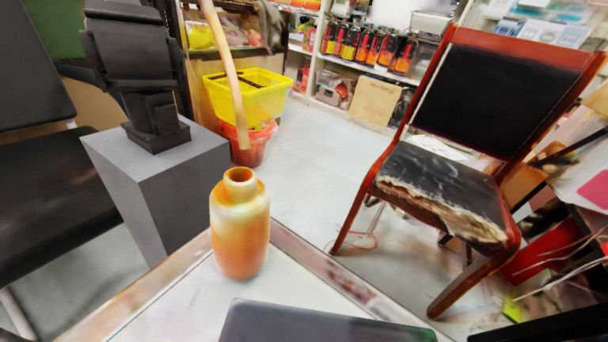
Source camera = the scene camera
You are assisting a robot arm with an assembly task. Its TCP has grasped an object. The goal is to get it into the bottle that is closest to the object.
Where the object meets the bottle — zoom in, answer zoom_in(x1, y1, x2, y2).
zoom_in(180, 100, 280, 200)
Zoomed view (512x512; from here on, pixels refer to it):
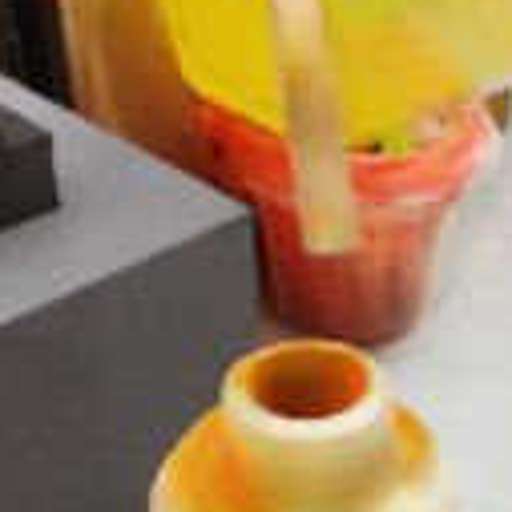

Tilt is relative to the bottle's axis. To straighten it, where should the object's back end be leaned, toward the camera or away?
It should be leaned toward the camera.

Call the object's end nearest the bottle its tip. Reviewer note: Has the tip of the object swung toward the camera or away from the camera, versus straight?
The tip has swung 22° toward the camera.

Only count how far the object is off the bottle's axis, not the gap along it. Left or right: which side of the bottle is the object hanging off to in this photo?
right

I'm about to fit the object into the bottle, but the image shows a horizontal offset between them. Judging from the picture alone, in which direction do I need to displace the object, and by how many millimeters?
Left, 3 mm.

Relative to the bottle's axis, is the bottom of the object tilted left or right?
Right

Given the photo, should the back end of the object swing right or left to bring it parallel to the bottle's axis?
Right

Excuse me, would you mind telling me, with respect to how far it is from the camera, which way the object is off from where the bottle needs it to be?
Too far from the camera
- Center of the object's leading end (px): (335, 253)
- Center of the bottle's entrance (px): (308, 383)
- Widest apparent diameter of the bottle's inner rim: 119 px
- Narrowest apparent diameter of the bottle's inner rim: 71 px
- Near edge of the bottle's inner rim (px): (308, 421)
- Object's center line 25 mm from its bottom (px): (279, 45)
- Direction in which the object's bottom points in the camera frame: [0.17, 0.93, 0.34]
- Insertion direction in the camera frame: [-0.16, 0.78, 0.61]
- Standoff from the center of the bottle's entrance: 18 mm
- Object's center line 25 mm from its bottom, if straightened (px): (335, 61)
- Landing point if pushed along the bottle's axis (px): (335, 364)
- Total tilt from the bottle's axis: 26°
